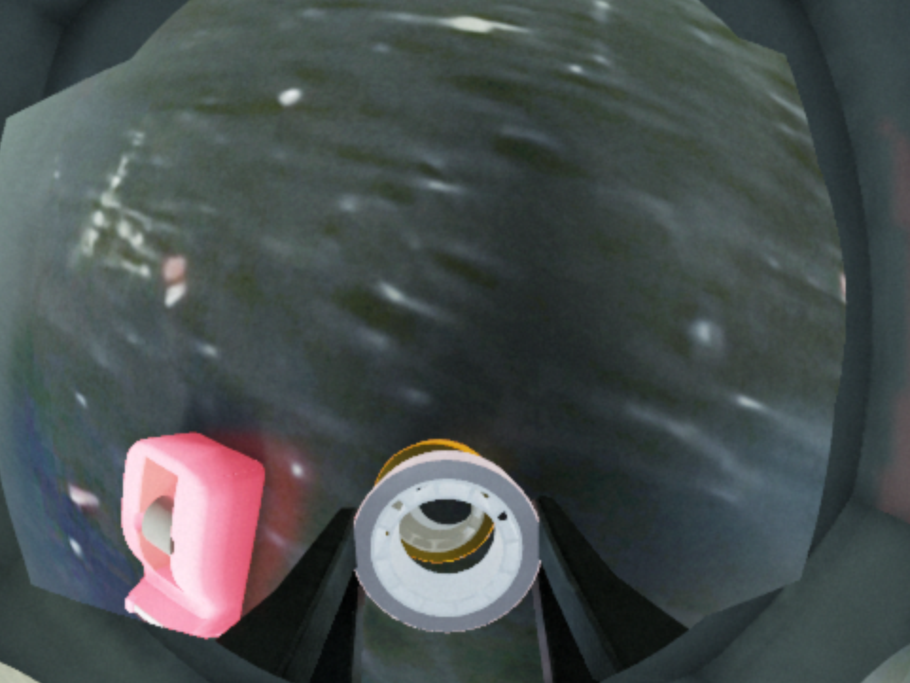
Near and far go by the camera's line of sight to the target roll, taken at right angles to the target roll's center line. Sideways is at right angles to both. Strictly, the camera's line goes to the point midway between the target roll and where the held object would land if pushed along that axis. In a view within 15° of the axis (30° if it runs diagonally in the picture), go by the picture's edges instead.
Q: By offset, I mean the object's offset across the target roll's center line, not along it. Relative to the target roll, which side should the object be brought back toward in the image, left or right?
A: Left

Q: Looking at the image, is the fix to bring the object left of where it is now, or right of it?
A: The fix is to bring it left.

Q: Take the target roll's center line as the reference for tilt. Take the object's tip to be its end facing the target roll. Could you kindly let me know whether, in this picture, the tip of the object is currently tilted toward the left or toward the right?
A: The tip is tilted toward the left.

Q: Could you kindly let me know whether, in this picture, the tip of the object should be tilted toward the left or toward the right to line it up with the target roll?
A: The tip should be tilted toward the right.

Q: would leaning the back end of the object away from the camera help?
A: yes

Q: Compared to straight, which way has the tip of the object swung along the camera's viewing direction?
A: Away from the camera

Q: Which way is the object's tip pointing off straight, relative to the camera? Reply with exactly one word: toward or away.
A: away
